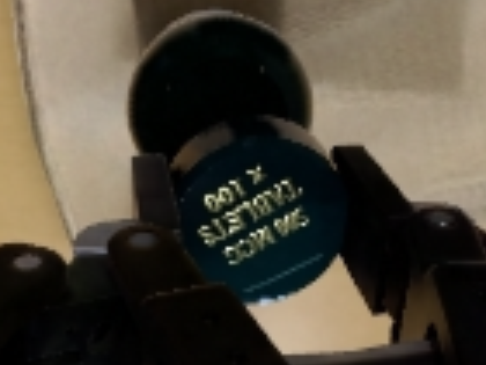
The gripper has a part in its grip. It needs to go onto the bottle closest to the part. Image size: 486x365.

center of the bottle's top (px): (224, 123)
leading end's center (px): (249, 198)
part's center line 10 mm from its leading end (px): (256, 219)
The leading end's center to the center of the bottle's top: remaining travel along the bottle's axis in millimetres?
Can't tell exactly when looking along the axis: about 0 to 15 mm. A look from the side would help.
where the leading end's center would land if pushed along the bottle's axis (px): (246, 189)
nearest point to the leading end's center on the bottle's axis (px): (225, 129)
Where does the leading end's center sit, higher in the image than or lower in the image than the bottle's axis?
lower
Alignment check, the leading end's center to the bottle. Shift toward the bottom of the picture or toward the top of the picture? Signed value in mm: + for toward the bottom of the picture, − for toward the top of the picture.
-15
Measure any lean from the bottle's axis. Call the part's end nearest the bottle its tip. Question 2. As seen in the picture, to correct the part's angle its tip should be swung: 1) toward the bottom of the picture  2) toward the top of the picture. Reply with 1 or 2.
1
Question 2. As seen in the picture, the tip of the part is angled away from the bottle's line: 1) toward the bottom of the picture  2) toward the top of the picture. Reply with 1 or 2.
2
